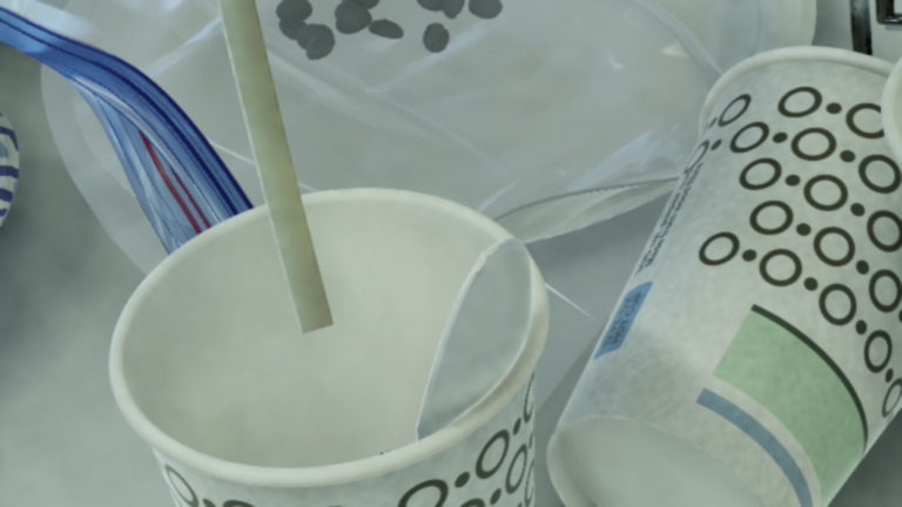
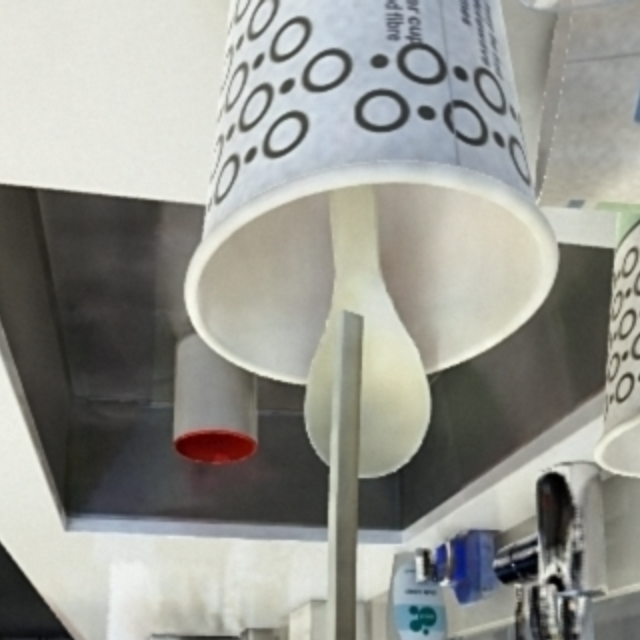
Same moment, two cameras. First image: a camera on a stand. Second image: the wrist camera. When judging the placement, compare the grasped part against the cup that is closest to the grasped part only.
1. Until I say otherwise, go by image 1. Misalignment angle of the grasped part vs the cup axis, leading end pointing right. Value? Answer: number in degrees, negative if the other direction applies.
0

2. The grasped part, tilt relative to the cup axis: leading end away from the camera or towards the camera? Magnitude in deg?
Away, 1°

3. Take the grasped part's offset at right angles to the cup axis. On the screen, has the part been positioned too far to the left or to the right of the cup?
It has been positioned too far to the left.

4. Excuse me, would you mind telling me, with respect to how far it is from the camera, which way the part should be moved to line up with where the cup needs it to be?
Farther from the camera

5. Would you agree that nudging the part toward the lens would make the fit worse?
Yes
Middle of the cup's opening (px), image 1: (326, 322)
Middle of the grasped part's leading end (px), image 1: (315, 324)
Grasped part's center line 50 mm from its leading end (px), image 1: (273, 124)
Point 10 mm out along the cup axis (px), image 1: (318, 284)
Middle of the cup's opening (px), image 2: (363, 305)
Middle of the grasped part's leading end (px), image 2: (349, 315)
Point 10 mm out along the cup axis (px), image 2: (363, 343)
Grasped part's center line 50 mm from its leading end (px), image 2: (348, 510)
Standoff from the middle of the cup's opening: 2 mm
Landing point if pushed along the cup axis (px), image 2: (349, 307)
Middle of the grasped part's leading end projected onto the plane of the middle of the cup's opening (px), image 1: (317, 333)
